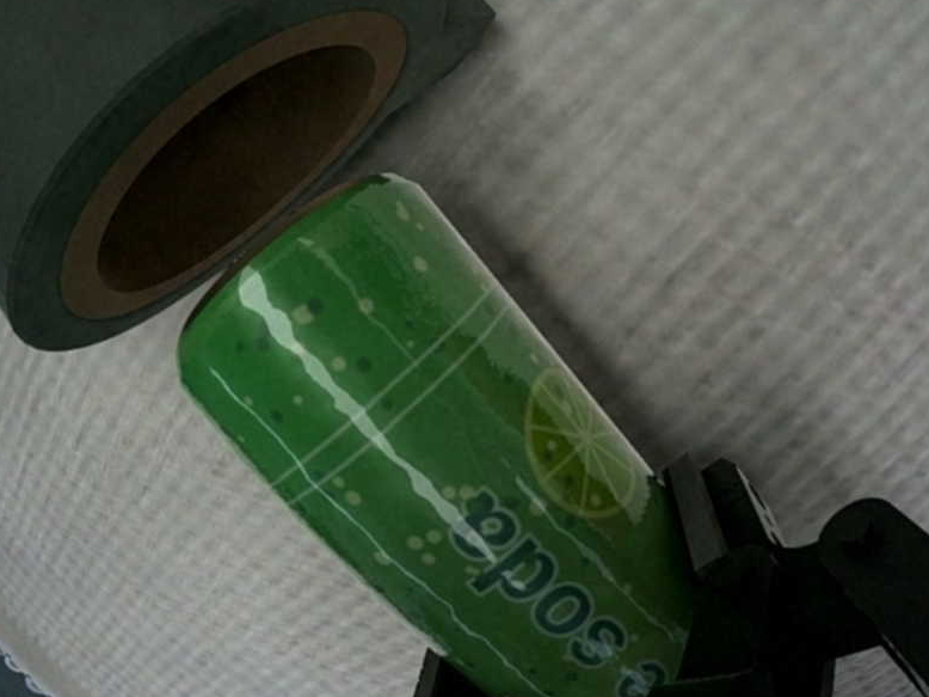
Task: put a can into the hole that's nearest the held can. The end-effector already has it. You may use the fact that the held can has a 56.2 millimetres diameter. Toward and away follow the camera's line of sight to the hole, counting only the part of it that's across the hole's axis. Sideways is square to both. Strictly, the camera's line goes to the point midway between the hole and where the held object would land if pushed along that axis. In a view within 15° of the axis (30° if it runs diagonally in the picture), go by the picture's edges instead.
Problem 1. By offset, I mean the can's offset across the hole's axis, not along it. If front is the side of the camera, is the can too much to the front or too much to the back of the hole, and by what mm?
Too much to the back, 7.0 mm.
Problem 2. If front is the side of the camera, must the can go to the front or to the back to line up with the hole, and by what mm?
To the front, 7.0 mm.
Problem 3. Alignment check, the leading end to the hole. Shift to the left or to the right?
Right
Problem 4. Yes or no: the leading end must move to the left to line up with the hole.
No
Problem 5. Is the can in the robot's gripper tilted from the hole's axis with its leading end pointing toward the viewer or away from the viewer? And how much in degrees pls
Toward, 1°
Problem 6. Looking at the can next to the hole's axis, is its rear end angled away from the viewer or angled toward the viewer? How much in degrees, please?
Away, 1°
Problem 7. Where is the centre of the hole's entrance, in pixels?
[241, 175]
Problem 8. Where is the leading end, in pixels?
[277, 260]
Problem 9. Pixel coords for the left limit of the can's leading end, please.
[178, 350]
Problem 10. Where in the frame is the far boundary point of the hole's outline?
[267, 212]
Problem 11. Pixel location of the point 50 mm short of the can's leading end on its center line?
[454, 466]
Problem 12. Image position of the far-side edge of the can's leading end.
[292, 274]
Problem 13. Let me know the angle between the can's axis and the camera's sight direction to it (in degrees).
80°
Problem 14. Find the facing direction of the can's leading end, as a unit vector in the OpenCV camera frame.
[-0.62, -0.76, -0.20]
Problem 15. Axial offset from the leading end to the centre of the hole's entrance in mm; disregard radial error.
14.6 mm
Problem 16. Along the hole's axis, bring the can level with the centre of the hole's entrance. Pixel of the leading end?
[230, 201]
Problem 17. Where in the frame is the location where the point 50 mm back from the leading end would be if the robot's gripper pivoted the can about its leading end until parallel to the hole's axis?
[458, 464]
